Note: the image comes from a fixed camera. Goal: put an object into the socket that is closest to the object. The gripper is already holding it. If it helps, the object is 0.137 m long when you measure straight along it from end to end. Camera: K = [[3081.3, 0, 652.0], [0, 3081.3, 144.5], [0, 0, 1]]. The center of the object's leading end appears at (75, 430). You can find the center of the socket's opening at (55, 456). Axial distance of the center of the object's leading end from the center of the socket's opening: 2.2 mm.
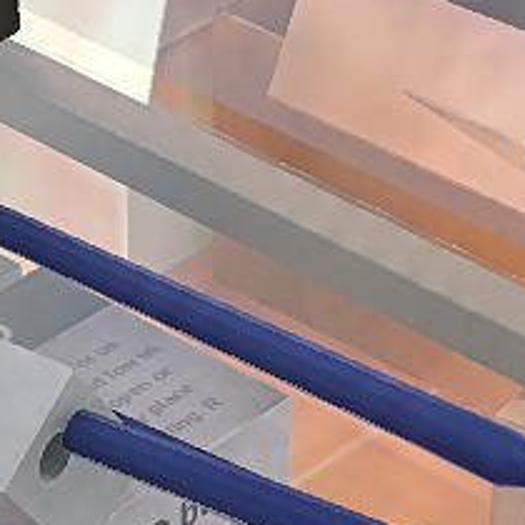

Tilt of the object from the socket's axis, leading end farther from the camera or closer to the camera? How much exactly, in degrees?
closer, 4°
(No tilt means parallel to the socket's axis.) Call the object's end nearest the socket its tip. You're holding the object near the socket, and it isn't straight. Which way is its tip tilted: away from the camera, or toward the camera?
toward
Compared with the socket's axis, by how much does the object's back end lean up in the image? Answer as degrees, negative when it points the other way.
1
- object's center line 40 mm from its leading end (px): (279, 511)
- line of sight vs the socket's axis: 60°
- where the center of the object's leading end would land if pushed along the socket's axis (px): (64, 426)
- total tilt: 4°
